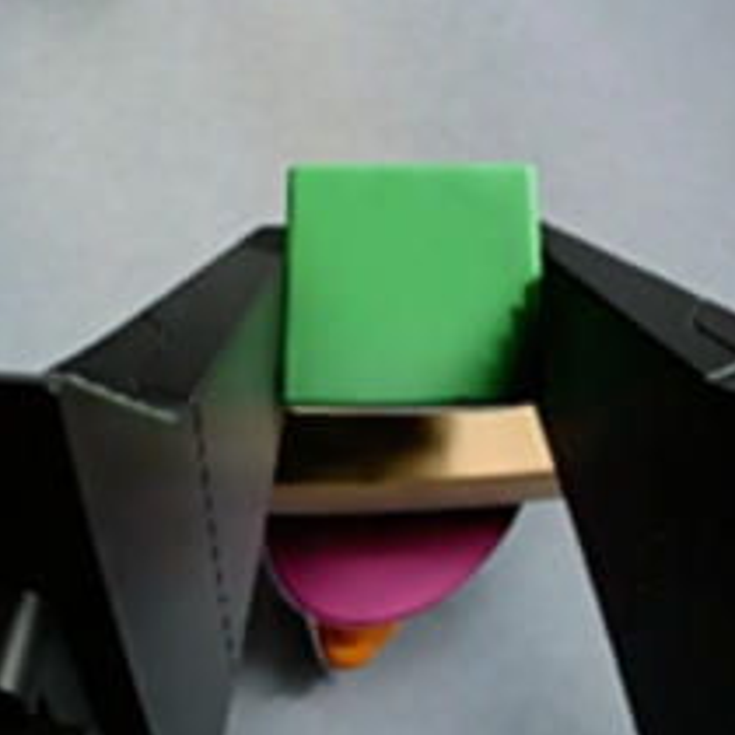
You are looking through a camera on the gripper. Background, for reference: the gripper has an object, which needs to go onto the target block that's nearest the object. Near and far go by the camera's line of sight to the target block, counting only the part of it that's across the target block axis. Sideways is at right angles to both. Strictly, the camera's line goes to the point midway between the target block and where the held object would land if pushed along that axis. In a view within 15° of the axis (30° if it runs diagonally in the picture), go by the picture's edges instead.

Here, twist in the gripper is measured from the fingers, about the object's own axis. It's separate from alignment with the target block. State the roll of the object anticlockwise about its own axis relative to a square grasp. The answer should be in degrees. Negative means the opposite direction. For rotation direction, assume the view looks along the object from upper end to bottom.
-1.6
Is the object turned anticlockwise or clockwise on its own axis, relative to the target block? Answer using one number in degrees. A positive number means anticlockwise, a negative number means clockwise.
-1.9
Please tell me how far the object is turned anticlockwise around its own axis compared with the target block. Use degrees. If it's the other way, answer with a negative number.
-1.9
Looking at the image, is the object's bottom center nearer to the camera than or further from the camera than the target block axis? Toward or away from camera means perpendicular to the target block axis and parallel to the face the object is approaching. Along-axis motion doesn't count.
further
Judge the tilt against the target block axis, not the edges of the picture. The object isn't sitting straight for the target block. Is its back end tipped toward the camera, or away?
Toward
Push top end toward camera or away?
away
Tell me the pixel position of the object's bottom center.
(398, 315)
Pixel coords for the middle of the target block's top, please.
(449, 407)
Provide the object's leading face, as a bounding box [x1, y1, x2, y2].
[292, 217, 504, 412]
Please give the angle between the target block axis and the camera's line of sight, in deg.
22.4
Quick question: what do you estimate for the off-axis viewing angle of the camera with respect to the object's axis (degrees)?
9.0
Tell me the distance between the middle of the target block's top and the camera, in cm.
12.6 cm
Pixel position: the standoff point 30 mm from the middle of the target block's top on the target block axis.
(498, 321)
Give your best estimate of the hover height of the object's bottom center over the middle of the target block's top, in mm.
9.0
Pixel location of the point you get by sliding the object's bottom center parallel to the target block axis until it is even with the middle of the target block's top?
(390, 340)
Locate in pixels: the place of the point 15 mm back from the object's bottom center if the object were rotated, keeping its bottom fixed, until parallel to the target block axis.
(414, 264)
